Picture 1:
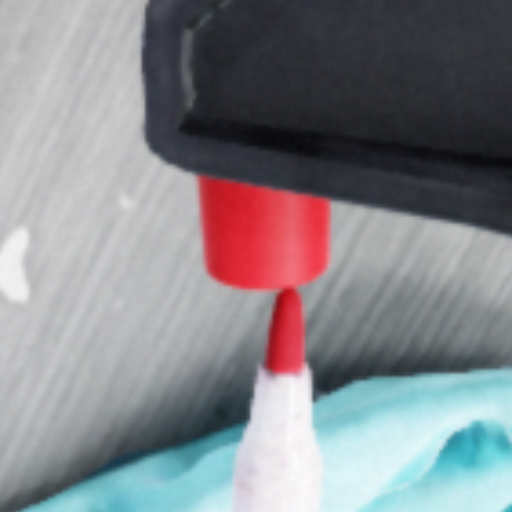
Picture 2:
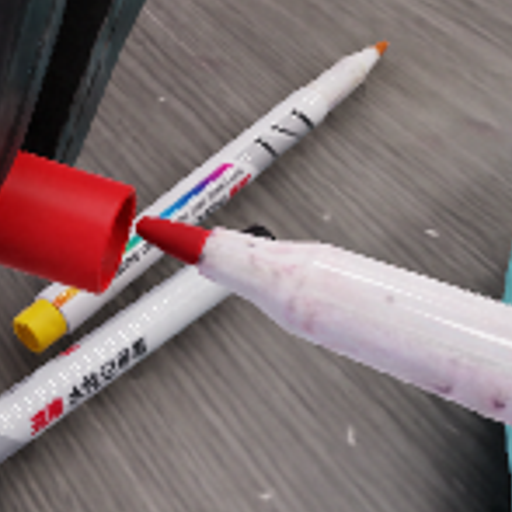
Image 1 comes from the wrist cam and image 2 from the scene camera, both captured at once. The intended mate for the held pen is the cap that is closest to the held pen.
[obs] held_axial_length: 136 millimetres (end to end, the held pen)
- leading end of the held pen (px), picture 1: (289, 287)
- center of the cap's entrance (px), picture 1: (266, 264)
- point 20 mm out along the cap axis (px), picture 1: (274, 464)
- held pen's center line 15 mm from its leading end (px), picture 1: (279, 450)
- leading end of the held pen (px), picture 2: (136, 223)
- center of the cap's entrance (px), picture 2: (118, 242)
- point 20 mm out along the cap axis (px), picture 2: (331, 309)
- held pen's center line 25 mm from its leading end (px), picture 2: (413, 328)
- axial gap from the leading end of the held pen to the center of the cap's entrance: 1.4 mm
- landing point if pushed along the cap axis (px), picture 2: (122, 219)
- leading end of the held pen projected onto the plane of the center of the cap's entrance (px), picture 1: (288, 272)
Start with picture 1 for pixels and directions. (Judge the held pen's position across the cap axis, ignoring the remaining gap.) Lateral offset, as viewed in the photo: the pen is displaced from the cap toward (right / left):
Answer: Right
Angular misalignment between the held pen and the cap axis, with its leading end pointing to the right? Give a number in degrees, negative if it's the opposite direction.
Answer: 5
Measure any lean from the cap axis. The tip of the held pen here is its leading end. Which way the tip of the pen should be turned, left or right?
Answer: It should be turned to the left.
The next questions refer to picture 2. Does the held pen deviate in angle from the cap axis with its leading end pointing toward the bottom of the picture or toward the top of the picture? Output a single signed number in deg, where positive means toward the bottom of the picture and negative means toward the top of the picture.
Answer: -4
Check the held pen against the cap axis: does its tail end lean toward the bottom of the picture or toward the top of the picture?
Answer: down
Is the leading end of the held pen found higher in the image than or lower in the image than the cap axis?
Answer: higher
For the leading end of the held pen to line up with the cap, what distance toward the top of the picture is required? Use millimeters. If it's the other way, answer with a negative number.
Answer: -2.2
